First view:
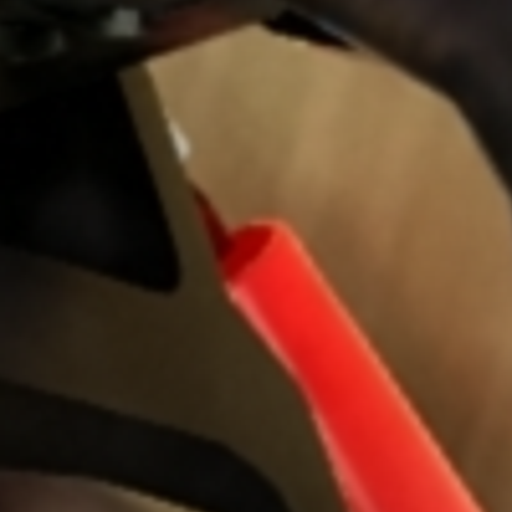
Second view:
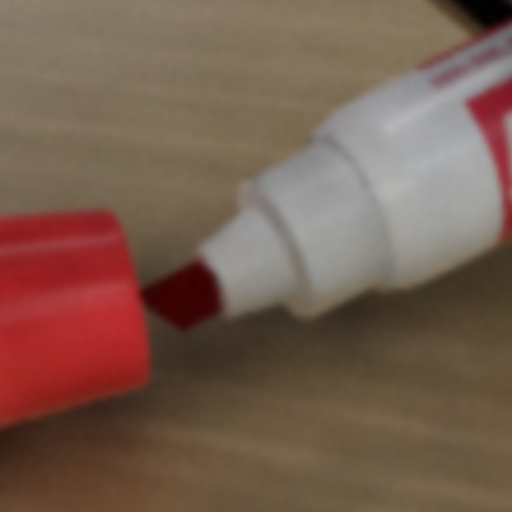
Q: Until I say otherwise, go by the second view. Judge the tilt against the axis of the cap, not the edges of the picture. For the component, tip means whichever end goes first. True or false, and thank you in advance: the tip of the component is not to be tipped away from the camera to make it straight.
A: False

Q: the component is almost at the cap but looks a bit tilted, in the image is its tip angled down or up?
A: its tip is angled down.

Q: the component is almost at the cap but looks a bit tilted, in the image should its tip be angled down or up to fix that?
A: its tip should be angled up.

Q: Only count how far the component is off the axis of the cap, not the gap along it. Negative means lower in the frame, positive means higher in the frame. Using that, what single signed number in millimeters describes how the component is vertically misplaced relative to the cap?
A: -1 mm

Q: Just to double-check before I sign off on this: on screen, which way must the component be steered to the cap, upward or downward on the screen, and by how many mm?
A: Upward, 1 mm

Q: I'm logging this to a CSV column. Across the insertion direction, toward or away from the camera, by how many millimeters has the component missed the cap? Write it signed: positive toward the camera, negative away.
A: 3

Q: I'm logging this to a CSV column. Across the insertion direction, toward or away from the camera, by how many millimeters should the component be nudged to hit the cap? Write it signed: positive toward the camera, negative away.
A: -3

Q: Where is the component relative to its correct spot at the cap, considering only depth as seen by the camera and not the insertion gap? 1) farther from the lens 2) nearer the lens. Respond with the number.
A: 2
